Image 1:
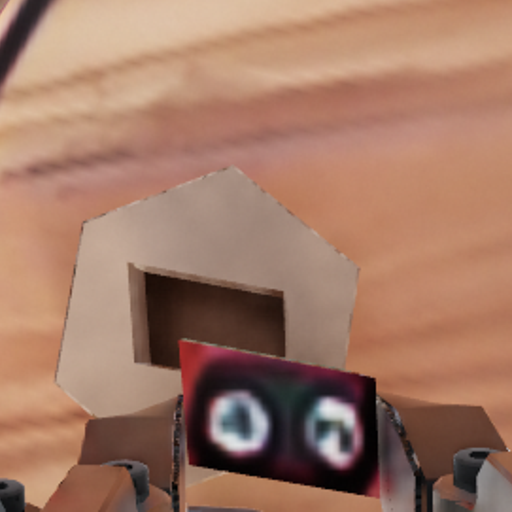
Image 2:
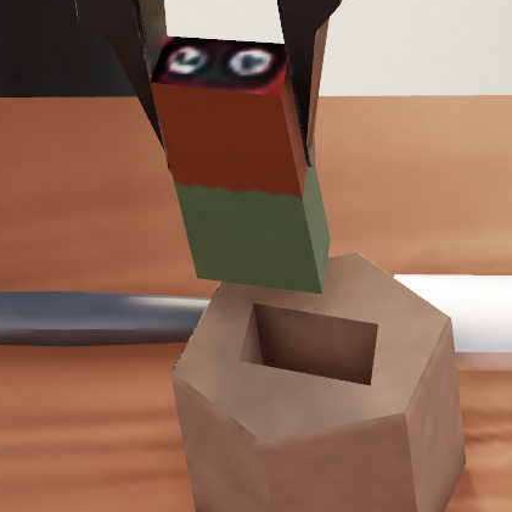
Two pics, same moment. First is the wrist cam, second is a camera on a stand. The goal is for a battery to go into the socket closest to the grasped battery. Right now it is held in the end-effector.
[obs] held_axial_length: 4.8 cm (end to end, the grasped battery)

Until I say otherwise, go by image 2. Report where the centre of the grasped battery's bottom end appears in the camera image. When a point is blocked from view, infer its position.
(265, 260)
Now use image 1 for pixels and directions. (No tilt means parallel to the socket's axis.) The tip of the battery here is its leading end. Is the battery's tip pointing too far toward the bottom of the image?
No
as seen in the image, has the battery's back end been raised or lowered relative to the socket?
it's been lowered.
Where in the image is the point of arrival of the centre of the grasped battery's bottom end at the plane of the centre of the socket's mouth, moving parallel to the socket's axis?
(267, 401)
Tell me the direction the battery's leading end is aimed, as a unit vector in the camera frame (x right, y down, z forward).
[0.03, 0.14, 0.99]
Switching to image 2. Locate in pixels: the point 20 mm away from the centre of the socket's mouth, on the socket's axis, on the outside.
(300, 266)
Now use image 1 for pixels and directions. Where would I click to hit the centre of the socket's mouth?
(206, 325)
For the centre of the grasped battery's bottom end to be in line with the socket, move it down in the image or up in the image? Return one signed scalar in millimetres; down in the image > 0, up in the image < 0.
-12.7
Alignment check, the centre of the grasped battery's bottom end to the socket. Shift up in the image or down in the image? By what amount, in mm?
up, 12.7 mm
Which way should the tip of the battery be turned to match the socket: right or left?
Right
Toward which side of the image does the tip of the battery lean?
Left
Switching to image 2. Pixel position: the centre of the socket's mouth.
(310, 343)
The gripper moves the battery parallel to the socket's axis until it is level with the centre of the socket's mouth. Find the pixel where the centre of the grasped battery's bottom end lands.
(271, 297)
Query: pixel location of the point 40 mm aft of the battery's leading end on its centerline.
(229, 96)
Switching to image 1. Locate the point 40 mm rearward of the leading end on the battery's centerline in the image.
(276, 417)
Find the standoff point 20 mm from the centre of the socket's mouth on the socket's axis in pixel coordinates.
(198, 322)
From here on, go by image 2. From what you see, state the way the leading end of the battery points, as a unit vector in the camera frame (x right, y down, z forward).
[0.17, 0.75, 0.64]
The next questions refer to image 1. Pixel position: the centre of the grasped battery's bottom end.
(265, 402)
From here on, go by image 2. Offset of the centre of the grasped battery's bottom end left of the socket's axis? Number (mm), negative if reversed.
6.3
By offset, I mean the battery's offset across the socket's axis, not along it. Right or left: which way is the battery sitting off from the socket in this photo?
left
